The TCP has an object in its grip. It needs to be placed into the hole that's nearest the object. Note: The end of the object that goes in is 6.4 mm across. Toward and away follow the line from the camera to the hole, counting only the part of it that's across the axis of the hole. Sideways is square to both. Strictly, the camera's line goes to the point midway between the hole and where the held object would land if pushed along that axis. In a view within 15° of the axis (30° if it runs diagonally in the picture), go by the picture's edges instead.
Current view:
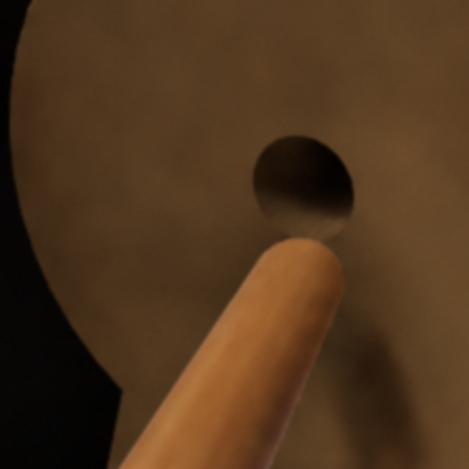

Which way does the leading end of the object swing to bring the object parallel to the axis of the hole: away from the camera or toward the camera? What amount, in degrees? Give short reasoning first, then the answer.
Leading end at [303, 273]
10 mm back along its center line: [263, 348]
If it were straight, that would be at [216, 345]
The difference has a component of 30.8 px toward the camera
At about 14.71 px/mm, that's 30.8 / 14.71 = 2.1 mm
Its rear end leans asin(2.1 / 10) = 12° that way, so its leading end points away from the camera
Answer: toward, 12°
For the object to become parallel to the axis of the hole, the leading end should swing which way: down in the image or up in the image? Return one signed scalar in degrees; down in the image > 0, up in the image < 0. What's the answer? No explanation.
10
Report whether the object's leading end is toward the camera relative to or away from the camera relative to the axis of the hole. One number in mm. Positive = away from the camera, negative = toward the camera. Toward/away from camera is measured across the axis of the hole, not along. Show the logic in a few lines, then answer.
Leading end at [303, 273], hole at [302, 189]
Gap along the axis ≈ 5.4 mm
Pushed straight in, it lands at [342, 240]
Its miss has a component of 0.0 px toward the camera
Scale that way ≈ 12.92 px/mm
Offset = 0.0 / 12.92 = 0.0 mm
Answer: 0.0
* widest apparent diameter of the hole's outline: 112 px
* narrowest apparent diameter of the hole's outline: 95 px
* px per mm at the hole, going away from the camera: 12.9
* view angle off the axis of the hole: 35°
